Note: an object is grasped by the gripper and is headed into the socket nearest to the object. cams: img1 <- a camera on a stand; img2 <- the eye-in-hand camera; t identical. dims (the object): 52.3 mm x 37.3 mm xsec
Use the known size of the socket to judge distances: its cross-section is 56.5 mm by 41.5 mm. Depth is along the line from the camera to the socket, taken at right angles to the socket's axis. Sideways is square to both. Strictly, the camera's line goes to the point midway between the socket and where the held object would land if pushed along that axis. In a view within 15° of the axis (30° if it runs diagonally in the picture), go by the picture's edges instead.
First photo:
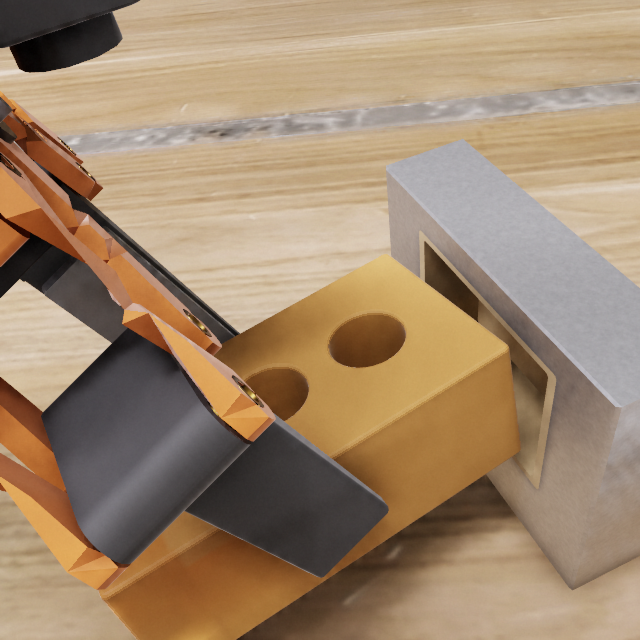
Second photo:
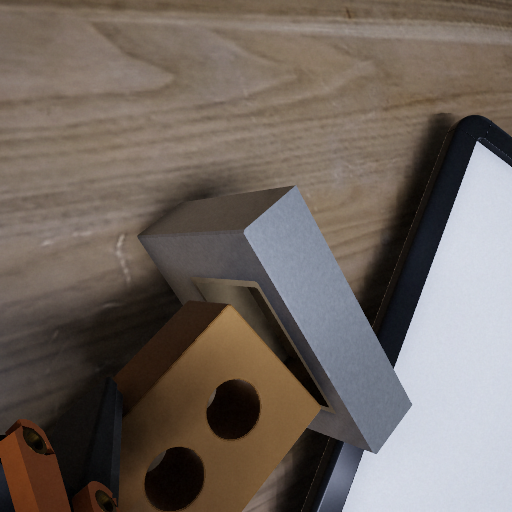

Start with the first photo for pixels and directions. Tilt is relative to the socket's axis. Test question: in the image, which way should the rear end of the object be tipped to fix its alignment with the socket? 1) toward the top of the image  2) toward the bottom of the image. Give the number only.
1
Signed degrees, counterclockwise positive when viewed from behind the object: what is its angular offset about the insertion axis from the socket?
+7
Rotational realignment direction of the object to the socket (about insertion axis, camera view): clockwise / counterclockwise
clockwise
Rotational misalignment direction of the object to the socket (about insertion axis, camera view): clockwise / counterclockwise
counterclockwise
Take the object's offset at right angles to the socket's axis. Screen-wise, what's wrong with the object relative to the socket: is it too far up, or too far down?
It's too far up on the screen.
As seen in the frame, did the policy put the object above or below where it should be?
Above
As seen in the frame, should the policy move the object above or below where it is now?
Below
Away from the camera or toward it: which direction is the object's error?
Toward the camera.
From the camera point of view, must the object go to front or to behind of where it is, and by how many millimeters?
To behind, 2.1 mm
